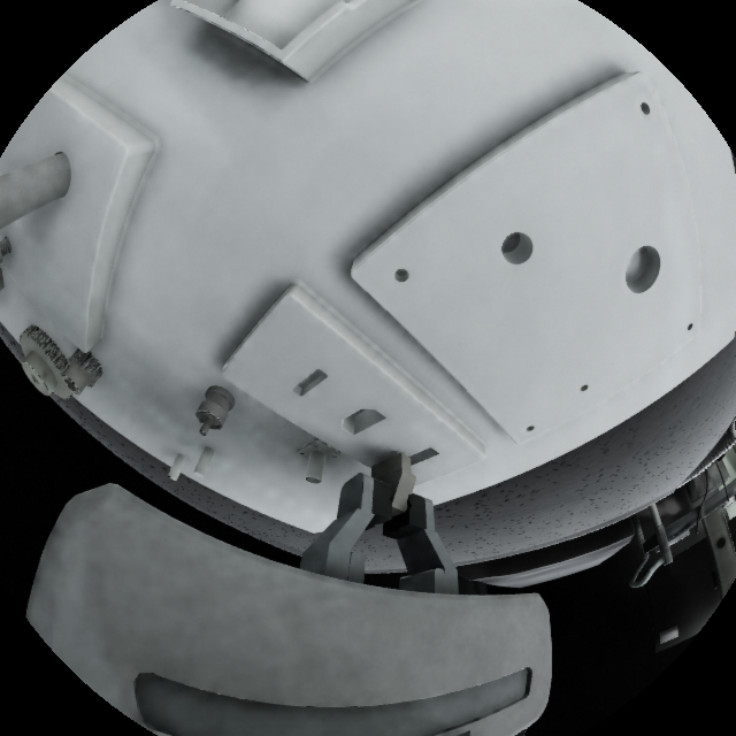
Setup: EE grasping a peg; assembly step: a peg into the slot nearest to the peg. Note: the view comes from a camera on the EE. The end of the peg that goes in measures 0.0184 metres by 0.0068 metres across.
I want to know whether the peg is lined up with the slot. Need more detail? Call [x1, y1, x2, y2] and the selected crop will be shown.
[340, 410, 480, 550]
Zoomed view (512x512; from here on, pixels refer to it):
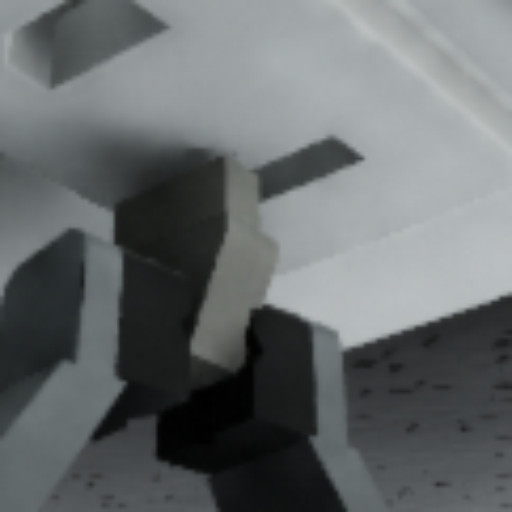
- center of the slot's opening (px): [286, 174]
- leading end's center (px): [185, 191]
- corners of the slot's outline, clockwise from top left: [208, 188], [332, 136], [366, 159], [244, 209]
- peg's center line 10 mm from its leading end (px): [184, 258]
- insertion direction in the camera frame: [0.07, -0.67, 0.74]
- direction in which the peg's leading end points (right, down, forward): [0.07, -0.62, 0.78]
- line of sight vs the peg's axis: 57°
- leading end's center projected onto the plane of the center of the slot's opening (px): [186, 176]
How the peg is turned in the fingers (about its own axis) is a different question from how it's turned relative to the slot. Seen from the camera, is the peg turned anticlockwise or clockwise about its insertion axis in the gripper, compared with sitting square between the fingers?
Clockwise
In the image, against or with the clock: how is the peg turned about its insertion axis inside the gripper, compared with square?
with the clock
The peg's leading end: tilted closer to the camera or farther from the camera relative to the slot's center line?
farther
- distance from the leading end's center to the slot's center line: 13 mm
